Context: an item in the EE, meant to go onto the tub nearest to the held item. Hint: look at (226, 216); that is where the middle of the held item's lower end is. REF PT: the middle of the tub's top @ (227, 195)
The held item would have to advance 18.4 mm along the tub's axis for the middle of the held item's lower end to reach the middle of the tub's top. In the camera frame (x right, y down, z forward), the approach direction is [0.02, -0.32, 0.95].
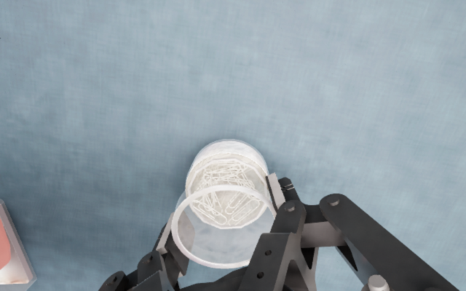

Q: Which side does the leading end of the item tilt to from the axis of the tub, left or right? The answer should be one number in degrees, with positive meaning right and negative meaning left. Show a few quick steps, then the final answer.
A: Leading end at (226, 216)
10 mm back along its center line: (226, 228)
If it were straight, that would be at (225, 227)
The difference has a component of 1.3 px right
At about 1.77 px/mm, that's 1.3 / 1.77 = 0.7 mm
Its back end leans asin(0.7 / 10) = 4° that way, so its leading end points left
Answer: -4
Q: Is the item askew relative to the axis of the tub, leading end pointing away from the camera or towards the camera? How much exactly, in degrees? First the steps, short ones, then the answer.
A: If it were straight, the item would be seen about 35° from end-on
It's seen about 41° from end-on
Its back end leans 41 - 35 = 6° away from the camera, so its leading end points towards the camera
Answer: towards, 6°
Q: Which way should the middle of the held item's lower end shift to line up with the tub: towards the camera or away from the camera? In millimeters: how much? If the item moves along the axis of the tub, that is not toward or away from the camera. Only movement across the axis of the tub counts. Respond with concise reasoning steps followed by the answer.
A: Leading end at (226, 216), tub at (227, 195)
Gap along the axis ≈ 18.4 mm
Pushed straight on, it lands at (227, 200)
Its miss has a component of 4.3 px away from the camera
Scale that way ≈ 1.3 px/mm
Offset = 4.3 / 1.3 = 3.3 mm
Answer: towards, 3.3 mm
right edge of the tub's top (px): (268, 199)
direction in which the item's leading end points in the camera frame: [-0.04, -0.42, 0.91]
